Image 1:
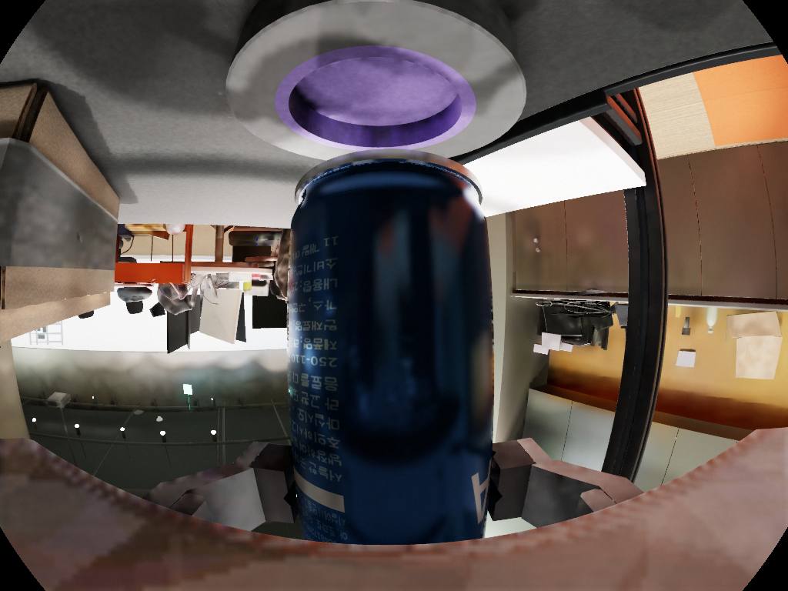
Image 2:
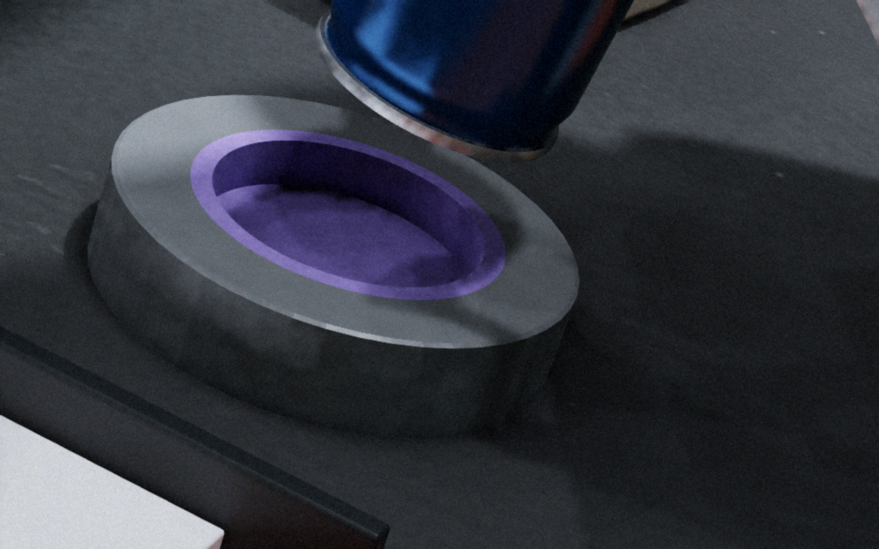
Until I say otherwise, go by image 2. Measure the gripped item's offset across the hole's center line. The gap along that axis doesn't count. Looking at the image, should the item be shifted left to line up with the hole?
Yes
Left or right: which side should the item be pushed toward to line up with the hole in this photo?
left
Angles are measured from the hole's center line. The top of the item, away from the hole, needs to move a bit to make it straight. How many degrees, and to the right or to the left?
8° to the left
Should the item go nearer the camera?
No
